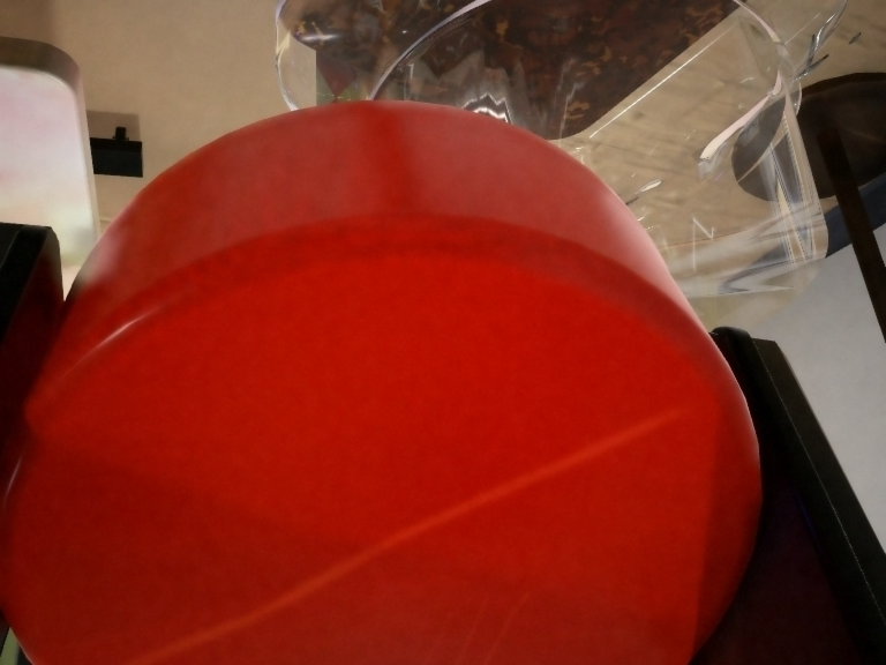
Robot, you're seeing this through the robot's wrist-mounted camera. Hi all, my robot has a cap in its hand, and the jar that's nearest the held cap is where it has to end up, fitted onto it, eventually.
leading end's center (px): [379, 400]
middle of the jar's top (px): [593, 296]
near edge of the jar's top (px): [608, 165]
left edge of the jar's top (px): [369, 321]
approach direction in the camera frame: [-0.07, -0.90, 0.42]
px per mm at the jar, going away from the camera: 4.0
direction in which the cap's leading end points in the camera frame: [-0.12, -0.52, 0.84]
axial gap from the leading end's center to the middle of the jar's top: 15.3 mm
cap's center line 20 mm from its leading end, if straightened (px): [390, 627]
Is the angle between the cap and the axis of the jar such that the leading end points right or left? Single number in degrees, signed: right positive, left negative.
-6.5
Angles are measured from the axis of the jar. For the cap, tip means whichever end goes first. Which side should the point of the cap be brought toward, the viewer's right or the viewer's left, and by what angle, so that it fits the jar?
The viewer's right, 6.5°
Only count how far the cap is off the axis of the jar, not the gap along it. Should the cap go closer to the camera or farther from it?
Farther
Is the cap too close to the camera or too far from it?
Too close
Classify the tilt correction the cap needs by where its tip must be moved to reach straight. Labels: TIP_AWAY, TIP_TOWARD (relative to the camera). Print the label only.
TIP_TOWARD
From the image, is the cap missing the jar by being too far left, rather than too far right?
Yes
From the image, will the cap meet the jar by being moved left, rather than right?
No
